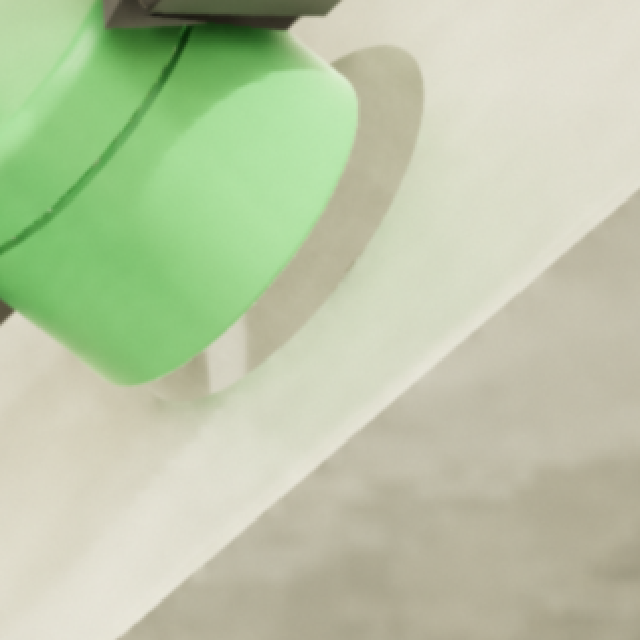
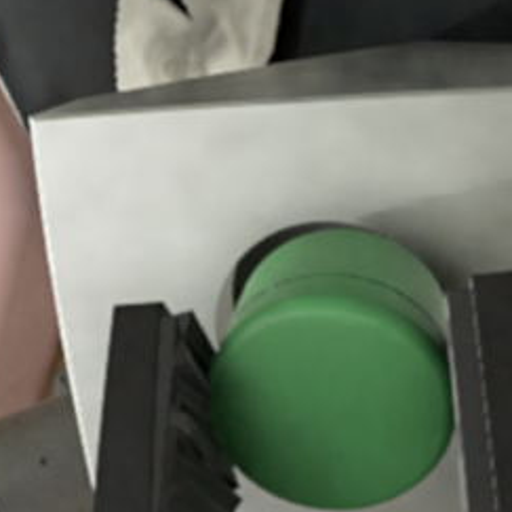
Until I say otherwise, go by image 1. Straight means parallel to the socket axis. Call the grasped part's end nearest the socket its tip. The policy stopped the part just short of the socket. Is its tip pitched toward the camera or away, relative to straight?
Its tip is pitched toward the camera.

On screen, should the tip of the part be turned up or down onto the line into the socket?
up

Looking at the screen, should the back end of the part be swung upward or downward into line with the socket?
downward

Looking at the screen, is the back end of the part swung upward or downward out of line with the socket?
upward

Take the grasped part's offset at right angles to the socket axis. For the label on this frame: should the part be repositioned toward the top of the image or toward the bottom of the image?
Top

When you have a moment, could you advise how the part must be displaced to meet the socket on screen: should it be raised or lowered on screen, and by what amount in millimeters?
Raised, 3.2 mm

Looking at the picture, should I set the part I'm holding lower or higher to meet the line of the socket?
higher
